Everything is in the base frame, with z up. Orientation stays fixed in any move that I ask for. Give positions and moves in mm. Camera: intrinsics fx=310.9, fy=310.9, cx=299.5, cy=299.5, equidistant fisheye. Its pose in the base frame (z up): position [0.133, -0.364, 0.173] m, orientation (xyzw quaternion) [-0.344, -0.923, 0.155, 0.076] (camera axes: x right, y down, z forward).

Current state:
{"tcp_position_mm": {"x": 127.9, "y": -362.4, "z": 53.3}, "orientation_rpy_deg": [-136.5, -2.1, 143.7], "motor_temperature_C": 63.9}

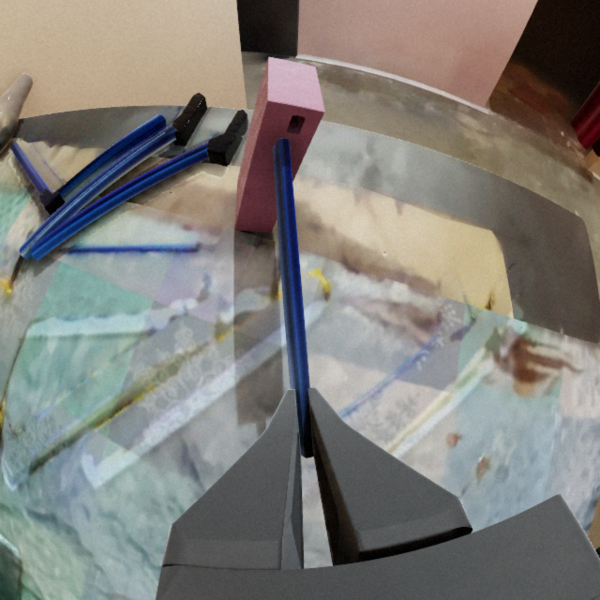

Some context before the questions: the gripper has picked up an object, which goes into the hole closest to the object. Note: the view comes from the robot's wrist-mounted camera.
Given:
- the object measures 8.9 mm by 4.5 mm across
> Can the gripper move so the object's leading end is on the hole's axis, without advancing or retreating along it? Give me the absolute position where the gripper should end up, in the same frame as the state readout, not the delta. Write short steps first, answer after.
Now at {"x": 127.9, "y": -362.4, "z": 53.3}
Move by {"x": -5.2, "y": 4.0, "z": 6.9}
x: 127.9 - 5.2 = 122.7
y: -362.4 + 4.0 = -358.4
z: 53.3 + 6.9 = 60.2
=> {"x": 122.7, "y": -358.4, "z": 60.2}
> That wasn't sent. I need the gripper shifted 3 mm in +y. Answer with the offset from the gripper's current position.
{"x": 0.0, "y": 3.0, "z": 0.0}
